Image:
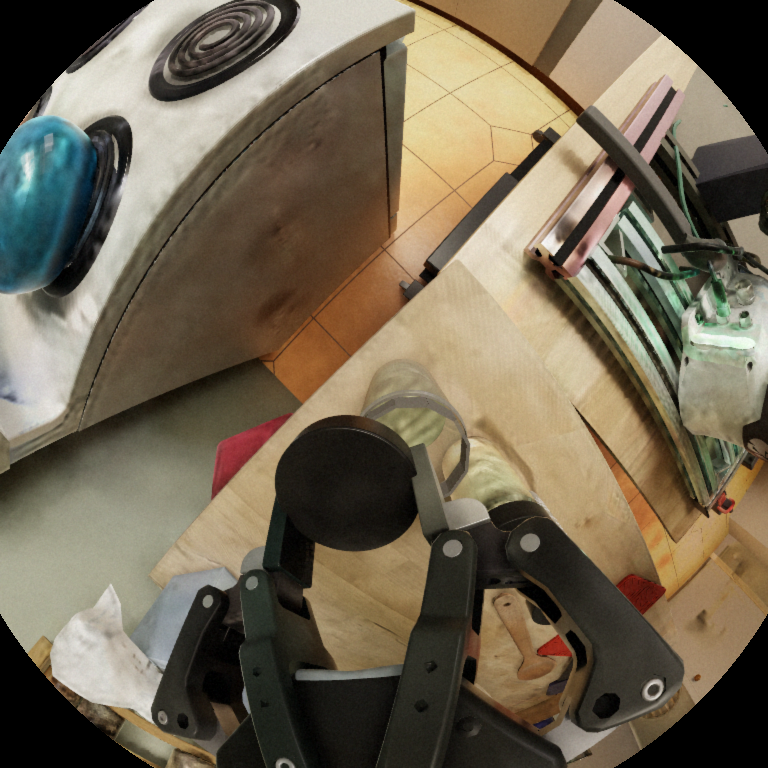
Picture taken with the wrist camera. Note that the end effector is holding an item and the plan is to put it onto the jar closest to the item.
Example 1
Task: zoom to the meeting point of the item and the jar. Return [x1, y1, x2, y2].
[200, 300, 580, 680]
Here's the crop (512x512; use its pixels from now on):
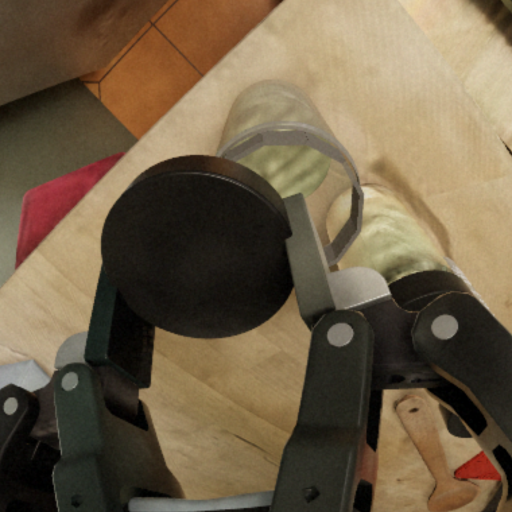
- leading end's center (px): (202, 242)
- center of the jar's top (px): (285, 216)
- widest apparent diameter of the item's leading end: 182 px
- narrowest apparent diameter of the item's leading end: 155 px
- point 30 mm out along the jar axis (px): (293, 281)
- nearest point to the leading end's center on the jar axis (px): (285, 220)
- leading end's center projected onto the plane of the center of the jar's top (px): (203, 237)

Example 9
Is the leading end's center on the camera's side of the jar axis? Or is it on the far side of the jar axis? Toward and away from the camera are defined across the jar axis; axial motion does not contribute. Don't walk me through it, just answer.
far side

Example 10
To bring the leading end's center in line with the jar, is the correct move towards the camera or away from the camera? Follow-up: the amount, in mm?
9 mm towards

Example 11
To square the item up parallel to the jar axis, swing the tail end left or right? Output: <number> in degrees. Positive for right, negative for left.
1

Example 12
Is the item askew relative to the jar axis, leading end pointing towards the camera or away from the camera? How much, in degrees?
1° away
